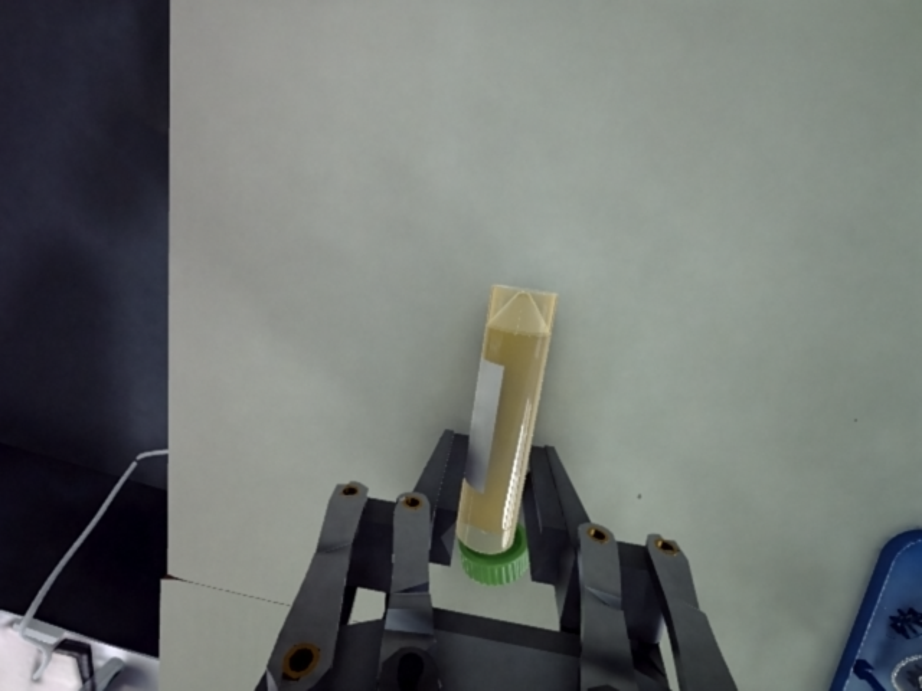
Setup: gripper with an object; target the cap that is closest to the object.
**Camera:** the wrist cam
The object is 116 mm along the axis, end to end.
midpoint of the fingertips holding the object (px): [495, 461]
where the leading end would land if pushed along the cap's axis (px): [485, 545]
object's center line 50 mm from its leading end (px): [500, 436]
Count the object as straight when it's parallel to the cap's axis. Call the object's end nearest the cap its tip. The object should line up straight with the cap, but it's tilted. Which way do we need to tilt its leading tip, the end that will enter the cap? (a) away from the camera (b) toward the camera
b
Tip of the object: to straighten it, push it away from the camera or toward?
Toward
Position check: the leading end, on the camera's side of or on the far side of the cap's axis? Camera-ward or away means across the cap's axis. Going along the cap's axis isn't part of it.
camera's side
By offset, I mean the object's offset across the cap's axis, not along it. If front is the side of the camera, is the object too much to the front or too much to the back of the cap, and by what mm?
Too much to the front, 4 mm.
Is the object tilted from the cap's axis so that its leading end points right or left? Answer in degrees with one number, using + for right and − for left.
-14
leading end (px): [484, 532]
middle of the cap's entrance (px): [493, 538]
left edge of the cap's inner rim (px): [464, 541]
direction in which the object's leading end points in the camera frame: [-0.13, 0.97, 0.21]
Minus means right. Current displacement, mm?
4 mm
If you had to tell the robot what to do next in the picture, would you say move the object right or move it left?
I'd say move it right.
